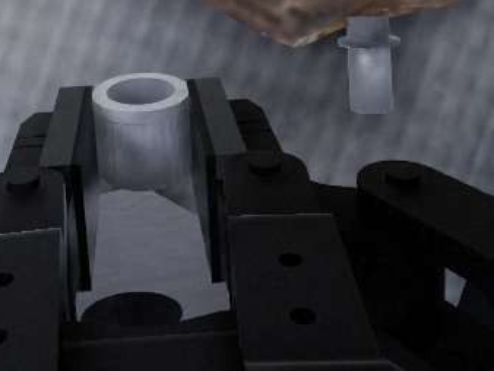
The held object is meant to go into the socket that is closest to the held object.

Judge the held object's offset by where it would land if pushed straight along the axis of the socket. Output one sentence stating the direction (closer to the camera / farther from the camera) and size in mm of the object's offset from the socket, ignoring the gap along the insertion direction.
The object is 3.3 mm farther from the camera.
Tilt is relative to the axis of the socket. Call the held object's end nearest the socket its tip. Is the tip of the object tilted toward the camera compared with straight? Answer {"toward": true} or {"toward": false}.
{"toward": false}
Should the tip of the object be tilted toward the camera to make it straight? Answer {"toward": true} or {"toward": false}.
{"toward": true}
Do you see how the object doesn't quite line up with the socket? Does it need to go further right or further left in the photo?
It needs to go further left.
